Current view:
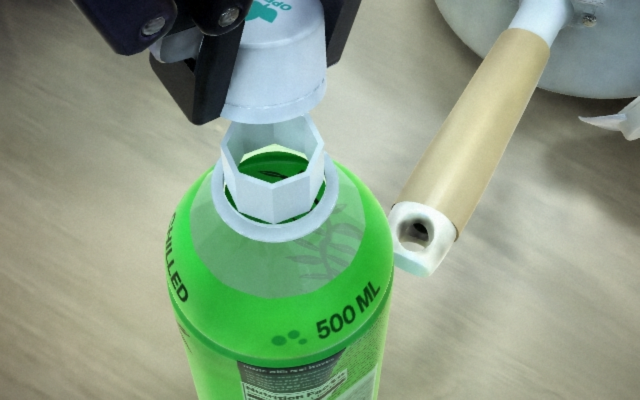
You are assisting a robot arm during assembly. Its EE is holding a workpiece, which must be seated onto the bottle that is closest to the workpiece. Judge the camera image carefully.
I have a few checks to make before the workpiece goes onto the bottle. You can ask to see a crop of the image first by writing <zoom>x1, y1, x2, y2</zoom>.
<zoom>130, 0, 430, 300</zoom>
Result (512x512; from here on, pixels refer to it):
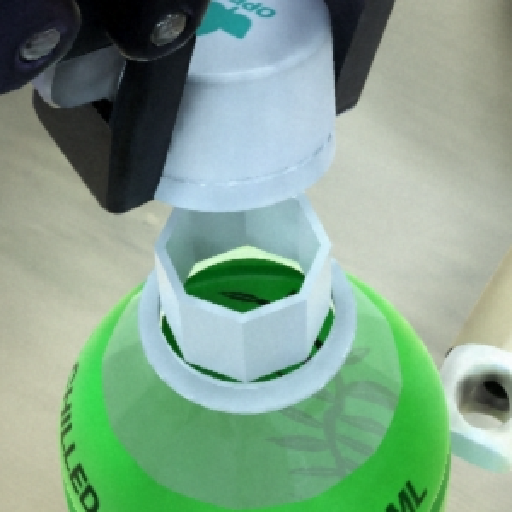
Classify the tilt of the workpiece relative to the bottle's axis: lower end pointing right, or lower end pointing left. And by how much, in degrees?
0°
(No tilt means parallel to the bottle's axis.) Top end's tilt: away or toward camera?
away
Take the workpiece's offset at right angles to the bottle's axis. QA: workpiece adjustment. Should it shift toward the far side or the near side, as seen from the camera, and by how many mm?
Near side, 9.5 mm
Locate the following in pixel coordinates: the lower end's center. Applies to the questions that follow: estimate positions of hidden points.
(227, 149)
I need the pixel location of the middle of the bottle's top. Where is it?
(243, 245)
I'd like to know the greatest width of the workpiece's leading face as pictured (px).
217
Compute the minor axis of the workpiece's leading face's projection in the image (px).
120
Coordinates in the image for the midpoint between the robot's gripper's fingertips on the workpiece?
(195, 114)
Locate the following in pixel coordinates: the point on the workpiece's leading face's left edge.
(118, 156)
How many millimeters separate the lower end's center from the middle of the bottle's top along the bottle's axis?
9.7 mm
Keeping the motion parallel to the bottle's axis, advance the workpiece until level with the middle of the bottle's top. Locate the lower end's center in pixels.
(229, 189)
